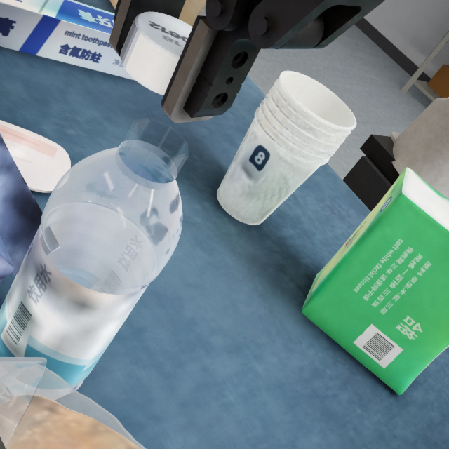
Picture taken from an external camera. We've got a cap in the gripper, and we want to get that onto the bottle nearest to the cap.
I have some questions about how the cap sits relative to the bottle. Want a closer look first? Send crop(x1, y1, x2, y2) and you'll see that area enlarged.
crop(40, 0, 240, 200)
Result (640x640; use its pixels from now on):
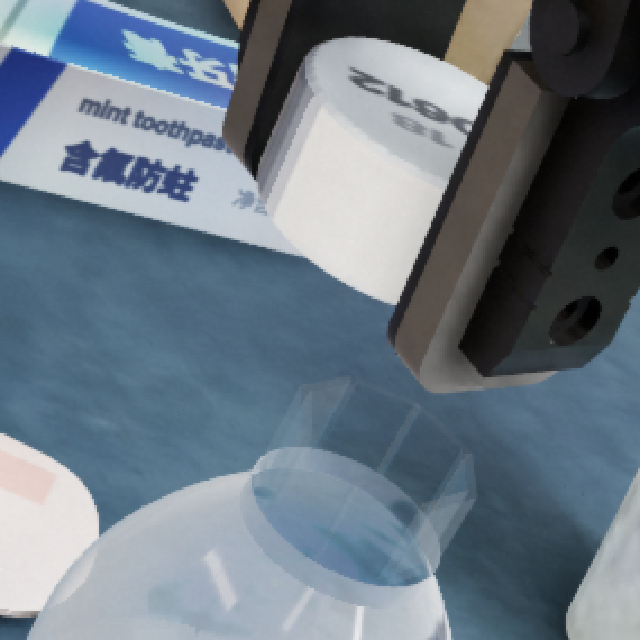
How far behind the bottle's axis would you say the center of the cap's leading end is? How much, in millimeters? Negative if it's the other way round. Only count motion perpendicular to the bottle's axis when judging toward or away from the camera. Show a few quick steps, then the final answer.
Leading end at (381, 236), bottle at (390, 440)
Gap along the axis ≈ 25.7 mm
Pushed straight on, it lands at (288, 412)
Its miss has a component of 25.6 px toward the viewer
Scale that way ≈ 4.08 px/mm
Offset = 25.6 / 4.08 = 6.3 mm
Answer: -6.3
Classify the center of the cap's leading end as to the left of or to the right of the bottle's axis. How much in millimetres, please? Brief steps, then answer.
Leading end at (381, 236), bottle at (390, 440)
Gap along the axis ≈ 25.7 mm
Pushed straight on, it lands at (288, 412)
Its miss has a component of 102.7 px to the left
Scale that way ≈ 8.41 px/mm
Offset = 102.7 / 8.41 = 12.2 mm
Answer: Left, 12.2 mm
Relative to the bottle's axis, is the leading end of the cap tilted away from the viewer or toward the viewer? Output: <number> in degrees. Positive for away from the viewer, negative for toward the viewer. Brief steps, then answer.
If it were straight, the cap would be seen about 66° from end-on
It's seen about 64° from end-on
Its tail end leans 66 - 64 = 2° toward the viewer, so its leading end points away from the viewer
Answer: 2
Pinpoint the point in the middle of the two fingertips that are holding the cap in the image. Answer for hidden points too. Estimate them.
(405, 216)
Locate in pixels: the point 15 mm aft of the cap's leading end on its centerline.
(436, 121)
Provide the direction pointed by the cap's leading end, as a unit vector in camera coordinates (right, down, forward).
[-0.45, 0.68, 0.58]
